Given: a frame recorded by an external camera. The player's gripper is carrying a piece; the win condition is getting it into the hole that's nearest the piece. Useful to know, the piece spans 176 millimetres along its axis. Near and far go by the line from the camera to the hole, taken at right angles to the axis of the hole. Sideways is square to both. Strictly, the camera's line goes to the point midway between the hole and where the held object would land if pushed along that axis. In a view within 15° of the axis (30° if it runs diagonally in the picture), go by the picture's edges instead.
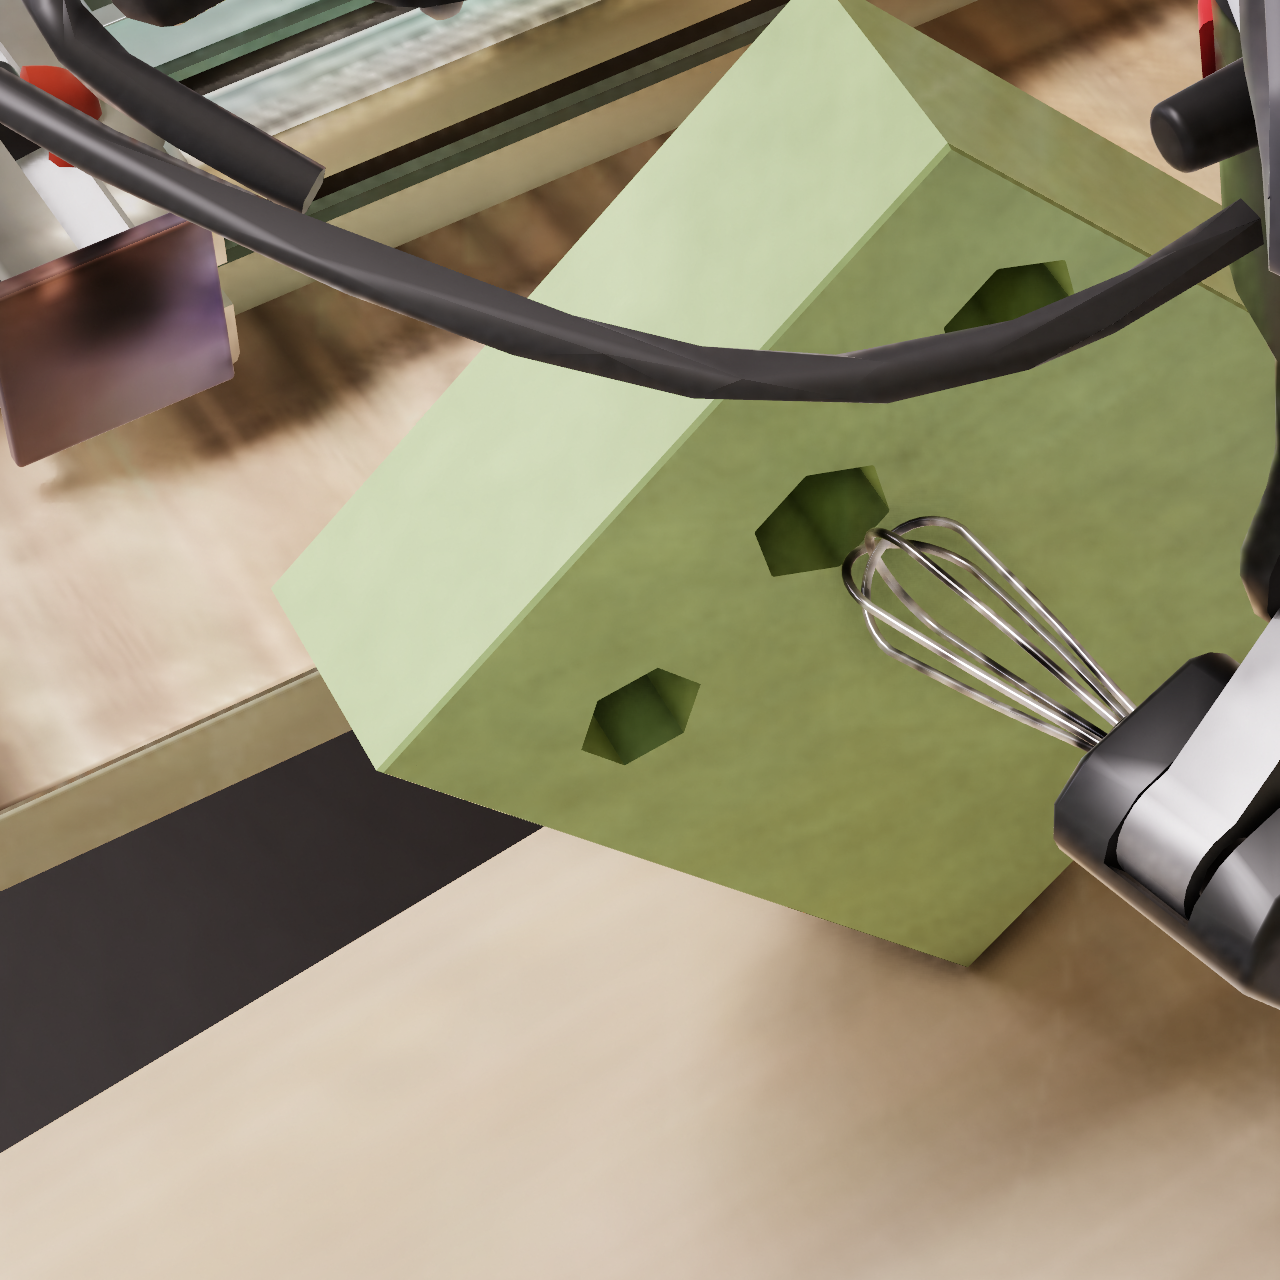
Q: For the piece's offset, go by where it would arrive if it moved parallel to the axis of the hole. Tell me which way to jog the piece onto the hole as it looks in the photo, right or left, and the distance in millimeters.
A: Left, 2.6 millimeters

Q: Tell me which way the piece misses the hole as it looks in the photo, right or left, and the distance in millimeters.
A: Right, 2.6 millimeters

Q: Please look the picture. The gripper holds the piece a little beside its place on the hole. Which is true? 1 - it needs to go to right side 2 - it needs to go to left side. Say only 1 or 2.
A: 2

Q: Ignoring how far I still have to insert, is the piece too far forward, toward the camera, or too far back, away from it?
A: It's too far back.

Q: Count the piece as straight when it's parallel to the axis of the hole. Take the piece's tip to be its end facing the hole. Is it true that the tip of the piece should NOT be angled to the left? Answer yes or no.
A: yes

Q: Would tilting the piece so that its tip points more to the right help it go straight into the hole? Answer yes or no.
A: yes

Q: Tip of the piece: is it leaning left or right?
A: Left.
